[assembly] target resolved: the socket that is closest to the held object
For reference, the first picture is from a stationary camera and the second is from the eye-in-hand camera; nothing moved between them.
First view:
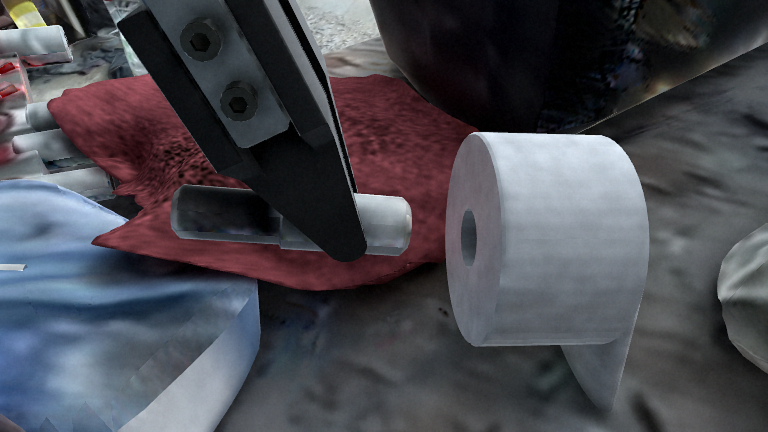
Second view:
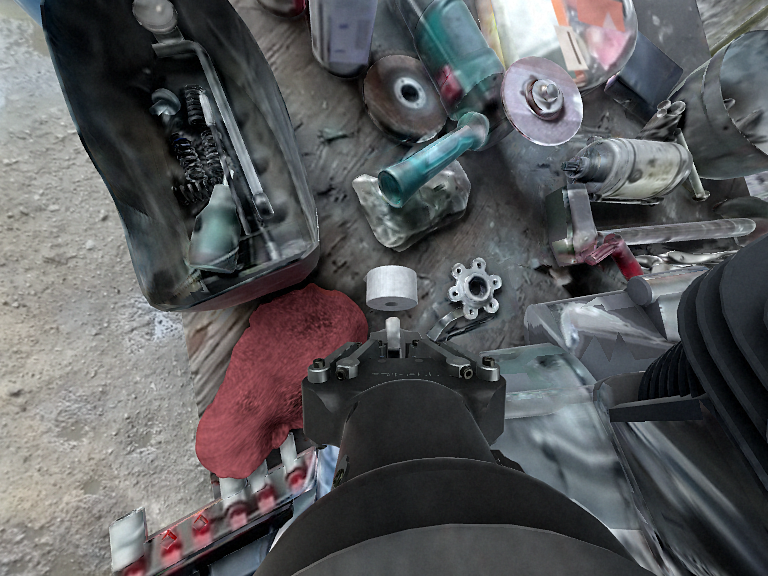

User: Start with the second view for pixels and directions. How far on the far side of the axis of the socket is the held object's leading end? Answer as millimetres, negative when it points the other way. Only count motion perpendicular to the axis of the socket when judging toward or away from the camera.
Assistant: -3.3

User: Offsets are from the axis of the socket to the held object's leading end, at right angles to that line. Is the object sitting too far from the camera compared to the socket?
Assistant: No

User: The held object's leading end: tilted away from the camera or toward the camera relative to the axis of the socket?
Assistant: away

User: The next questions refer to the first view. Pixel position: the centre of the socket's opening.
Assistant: (468, 238)

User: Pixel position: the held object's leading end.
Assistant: (406, 227)

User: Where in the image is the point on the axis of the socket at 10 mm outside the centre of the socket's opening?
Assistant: (424, 238)

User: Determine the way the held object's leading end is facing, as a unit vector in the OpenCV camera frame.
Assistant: [0.98, 0.07, 0.16]

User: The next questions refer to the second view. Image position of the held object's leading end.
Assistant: (392, 318)

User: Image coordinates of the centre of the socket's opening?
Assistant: (391, 304)

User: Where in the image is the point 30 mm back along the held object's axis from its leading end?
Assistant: (393, 352)

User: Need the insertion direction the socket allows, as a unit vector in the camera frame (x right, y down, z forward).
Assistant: [0.00, -0.94, 0.35]

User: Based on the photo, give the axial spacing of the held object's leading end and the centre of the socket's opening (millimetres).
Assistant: 14.5 mm

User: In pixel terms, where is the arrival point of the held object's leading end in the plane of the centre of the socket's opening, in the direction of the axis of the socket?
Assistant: (392, 303)

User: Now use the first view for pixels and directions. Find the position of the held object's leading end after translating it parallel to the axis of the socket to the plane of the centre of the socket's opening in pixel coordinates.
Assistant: (471, 227)
